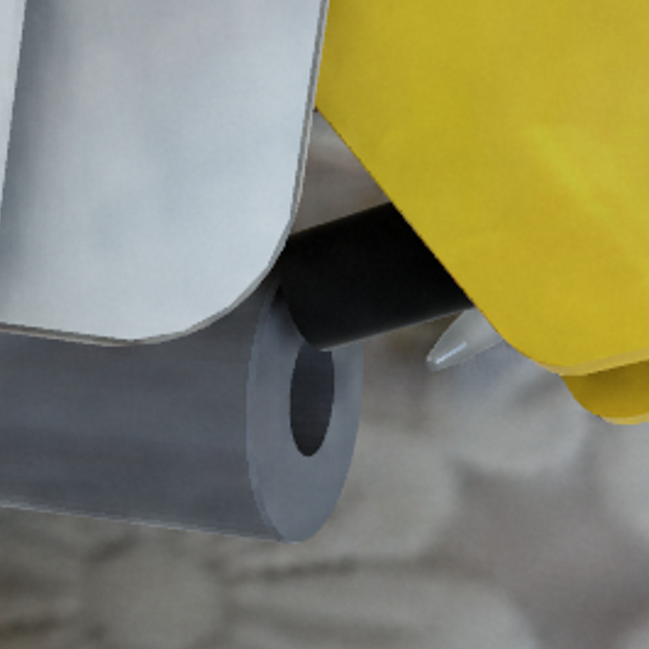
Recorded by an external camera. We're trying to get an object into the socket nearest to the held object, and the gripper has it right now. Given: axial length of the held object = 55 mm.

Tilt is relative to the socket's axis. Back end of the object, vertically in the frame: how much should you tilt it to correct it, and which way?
17°, down

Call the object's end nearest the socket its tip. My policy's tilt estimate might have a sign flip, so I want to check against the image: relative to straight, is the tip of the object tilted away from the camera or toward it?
The tip is tilted away from the camera.

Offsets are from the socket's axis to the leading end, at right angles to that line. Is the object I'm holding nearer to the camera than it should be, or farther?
It's nearer than it should be.

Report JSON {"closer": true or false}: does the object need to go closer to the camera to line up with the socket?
{"closer": false}

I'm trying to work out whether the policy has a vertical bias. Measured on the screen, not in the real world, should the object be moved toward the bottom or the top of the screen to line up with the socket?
Bottom

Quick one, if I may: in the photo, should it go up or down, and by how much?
Down, 9.2 mm

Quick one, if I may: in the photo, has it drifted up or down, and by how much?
Up, 9.2 mm
